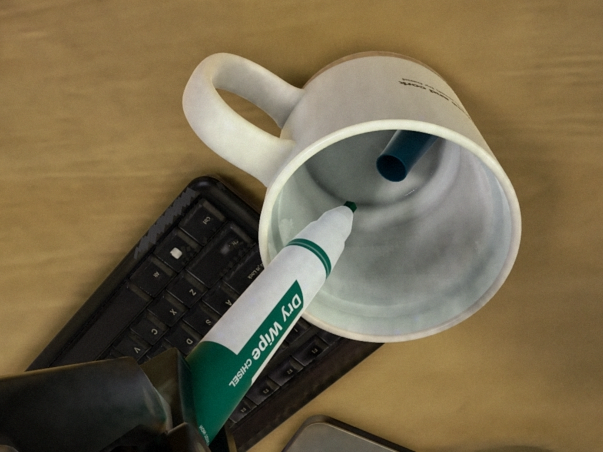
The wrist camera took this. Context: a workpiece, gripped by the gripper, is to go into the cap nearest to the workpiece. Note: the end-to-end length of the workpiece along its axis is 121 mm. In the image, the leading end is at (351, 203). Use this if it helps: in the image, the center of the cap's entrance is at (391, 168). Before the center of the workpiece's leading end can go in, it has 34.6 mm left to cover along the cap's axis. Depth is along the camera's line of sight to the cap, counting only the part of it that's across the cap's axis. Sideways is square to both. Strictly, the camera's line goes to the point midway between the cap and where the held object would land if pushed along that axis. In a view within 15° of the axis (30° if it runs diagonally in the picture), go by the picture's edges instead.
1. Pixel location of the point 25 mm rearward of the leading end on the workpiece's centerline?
(322, 239)
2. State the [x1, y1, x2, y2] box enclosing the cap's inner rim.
[377, 155, 405, 180]
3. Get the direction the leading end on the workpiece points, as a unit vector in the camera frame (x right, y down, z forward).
[0.47, -0.54, 0.70]
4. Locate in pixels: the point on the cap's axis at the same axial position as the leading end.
(354, 217)
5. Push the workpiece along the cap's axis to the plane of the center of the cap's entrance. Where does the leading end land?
(389, 154)
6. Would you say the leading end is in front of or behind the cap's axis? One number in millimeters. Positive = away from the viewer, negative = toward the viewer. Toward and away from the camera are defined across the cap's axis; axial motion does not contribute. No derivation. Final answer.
-5.7
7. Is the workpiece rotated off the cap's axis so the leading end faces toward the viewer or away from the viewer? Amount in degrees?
8 degrees away
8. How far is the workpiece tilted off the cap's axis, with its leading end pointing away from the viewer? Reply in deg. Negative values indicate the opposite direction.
+8
